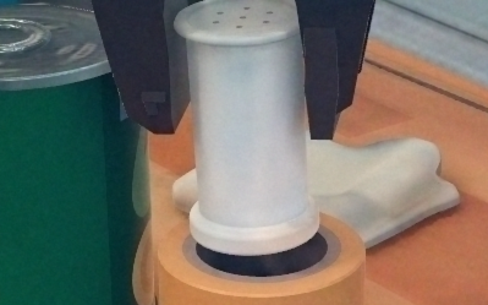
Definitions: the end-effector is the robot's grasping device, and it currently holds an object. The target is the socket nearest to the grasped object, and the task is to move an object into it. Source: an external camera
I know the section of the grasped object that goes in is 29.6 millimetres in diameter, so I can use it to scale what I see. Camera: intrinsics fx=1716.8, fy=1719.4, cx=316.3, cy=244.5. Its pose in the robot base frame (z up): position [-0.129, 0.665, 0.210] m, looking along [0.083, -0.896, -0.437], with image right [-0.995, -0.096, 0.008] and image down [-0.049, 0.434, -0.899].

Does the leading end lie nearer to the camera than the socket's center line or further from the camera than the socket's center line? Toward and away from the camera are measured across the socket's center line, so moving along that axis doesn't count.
Nearer

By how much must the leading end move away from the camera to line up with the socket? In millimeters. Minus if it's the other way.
+2

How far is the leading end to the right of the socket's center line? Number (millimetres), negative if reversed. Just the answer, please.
-2

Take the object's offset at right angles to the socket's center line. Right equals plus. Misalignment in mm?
-2 mm

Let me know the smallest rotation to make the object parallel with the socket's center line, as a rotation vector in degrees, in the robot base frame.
[0, -3, 0]

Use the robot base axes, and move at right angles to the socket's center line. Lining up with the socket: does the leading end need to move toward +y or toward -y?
-y

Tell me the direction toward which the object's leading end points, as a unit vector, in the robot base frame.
[-0.04, 0.00, -1.00]

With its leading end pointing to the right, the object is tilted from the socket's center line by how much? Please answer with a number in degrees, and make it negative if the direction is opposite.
+3

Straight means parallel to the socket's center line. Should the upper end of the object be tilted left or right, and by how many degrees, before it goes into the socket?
Right, 3 degrees

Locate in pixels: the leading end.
(255, 228)

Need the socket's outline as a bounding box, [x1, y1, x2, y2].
[196, 218, 327, 276]

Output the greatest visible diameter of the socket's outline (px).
132

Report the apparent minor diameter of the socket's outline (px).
58

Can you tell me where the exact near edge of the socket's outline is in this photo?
(262, 276)

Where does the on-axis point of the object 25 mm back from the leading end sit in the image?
(249, 126)

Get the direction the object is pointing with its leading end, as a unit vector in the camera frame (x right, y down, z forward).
[0.04, 0.90, 0.43]

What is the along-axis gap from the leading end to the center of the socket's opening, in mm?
5

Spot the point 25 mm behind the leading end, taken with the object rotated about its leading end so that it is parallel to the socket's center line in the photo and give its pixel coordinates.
(254, 126)

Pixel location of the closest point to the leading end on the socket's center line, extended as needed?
(261, 225)

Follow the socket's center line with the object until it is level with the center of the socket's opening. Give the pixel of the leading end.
(255, 250)
